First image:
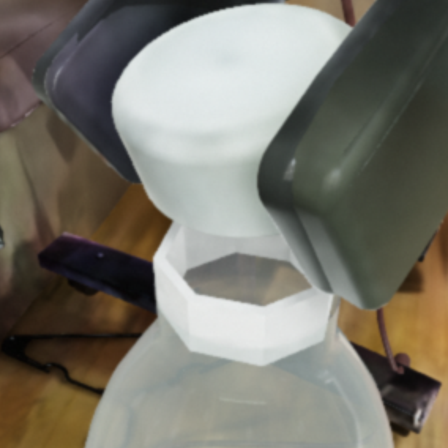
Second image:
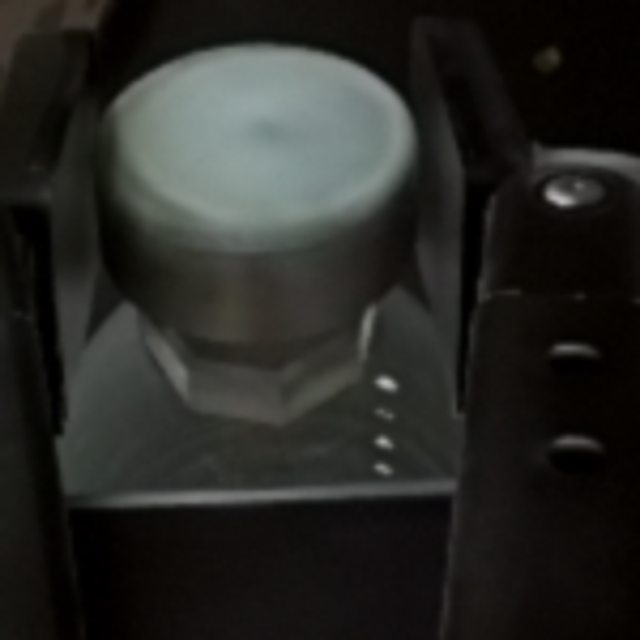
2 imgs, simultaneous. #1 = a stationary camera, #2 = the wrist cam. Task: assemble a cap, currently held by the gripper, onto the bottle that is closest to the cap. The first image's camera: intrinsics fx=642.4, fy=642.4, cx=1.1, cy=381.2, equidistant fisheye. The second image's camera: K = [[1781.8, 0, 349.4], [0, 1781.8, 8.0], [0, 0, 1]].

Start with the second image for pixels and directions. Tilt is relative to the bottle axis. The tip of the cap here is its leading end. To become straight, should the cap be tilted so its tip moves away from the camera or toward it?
It should be tilted so its tip moves away from the camera.
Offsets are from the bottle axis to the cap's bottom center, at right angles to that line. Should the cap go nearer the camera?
No
